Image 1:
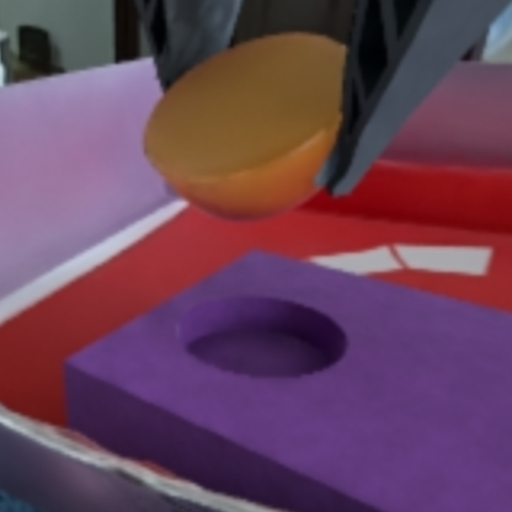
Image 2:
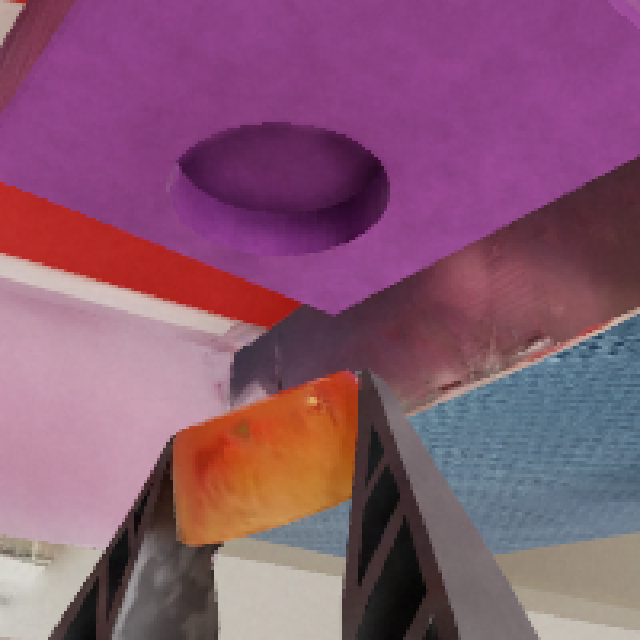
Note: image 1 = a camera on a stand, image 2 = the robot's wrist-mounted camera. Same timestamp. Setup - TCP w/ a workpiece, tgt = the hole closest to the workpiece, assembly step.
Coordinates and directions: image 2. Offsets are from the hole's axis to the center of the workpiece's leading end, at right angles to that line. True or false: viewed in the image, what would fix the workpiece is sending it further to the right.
True
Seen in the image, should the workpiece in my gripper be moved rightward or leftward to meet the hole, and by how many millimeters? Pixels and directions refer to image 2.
Rightward, 1.4 mm
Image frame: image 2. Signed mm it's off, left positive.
1.4 mm
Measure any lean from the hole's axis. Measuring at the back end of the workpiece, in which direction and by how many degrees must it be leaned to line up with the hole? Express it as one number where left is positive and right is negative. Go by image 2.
+22.5°
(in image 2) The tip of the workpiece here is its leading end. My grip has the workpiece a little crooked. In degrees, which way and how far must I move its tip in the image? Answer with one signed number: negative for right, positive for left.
-22.5°
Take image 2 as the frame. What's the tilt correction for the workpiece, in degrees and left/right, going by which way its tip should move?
22.5° right
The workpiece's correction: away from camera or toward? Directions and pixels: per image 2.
Toward the camera.
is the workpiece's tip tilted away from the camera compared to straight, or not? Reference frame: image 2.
no
